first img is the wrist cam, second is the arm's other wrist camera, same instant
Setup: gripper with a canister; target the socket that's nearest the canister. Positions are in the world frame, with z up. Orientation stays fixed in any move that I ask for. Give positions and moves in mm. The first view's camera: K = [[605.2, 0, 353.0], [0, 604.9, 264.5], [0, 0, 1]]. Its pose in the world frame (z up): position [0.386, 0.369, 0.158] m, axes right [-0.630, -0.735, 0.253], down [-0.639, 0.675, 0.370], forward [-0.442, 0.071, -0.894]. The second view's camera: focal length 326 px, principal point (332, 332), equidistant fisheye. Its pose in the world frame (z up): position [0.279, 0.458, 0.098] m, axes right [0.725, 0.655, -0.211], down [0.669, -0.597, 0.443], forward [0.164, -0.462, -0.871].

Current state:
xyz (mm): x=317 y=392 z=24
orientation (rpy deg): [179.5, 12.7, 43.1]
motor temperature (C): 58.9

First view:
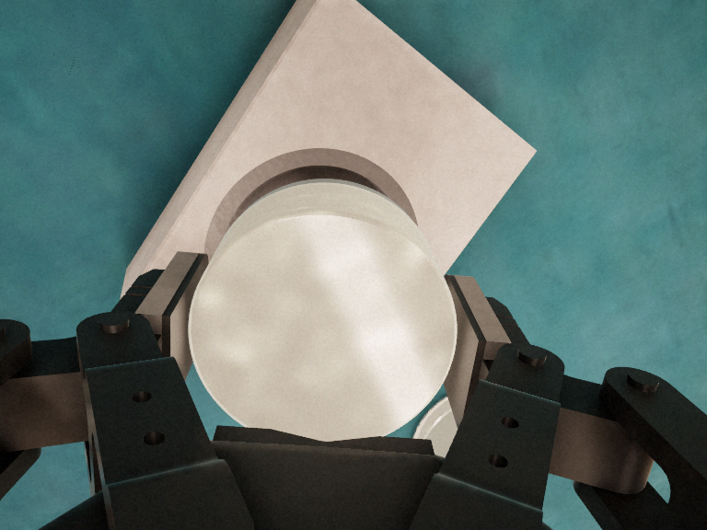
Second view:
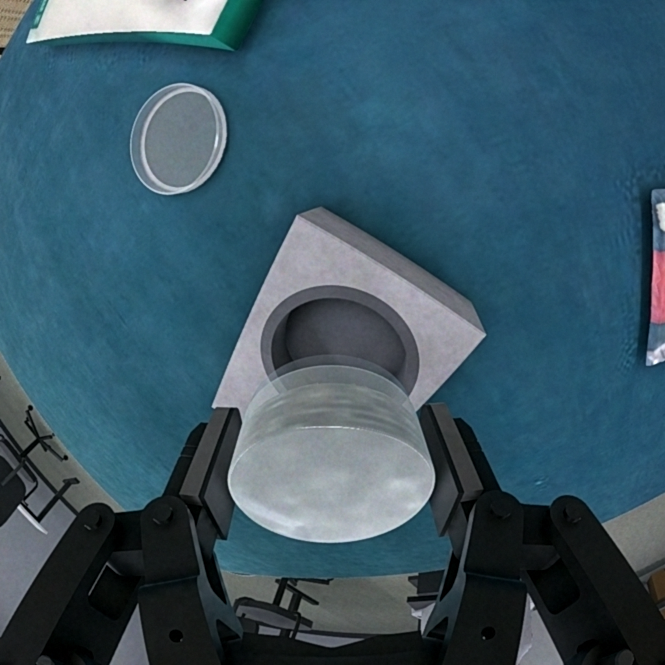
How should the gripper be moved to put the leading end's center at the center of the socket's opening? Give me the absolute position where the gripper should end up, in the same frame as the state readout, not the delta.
x=311 y=392 z=-8
